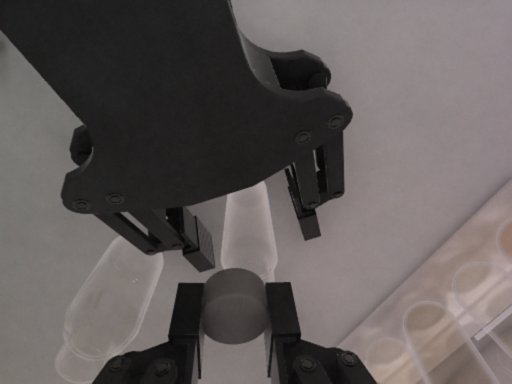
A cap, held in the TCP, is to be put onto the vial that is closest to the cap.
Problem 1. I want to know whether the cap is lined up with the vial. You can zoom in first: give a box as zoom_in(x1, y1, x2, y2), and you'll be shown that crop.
zoom_in(150, 220, 270, 340)
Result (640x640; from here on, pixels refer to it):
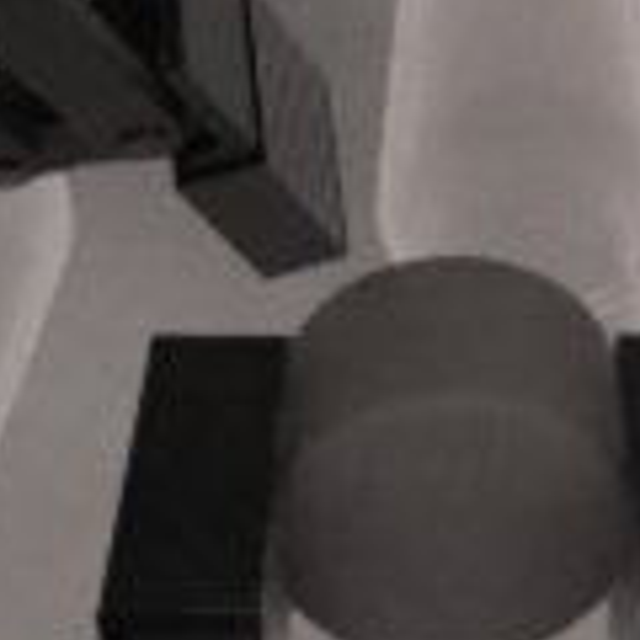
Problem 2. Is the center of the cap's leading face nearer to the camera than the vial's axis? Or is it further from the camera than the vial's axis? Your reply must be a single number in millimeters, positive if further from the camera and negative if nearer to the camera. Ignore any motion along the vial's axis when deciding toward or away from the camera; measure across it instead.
2.2
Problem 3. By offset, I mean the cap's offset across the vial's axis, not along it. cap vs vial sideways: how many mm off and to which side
5.1 mm, left
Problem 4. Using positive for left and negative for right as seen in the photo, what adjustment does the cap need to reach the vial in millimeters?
-5.1 mm
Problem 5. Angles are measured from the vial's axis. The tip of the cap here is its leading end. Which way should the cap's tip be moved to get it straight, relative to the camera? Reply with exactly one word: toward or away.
away
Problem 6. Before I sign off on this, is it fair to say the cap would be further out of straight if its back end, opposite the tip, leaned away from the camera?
Yes
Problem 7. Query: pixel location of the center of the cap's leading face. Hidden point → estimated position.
(449, 383)
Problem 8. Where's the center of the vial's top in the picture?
(534, 333)
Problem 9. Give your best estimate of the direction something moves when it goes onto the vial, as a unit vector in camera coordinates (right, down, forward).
[-0.04, -0.39, 0.92]
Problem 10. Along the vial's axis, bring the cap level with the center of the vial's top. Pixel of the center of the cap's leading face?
(450, 363)
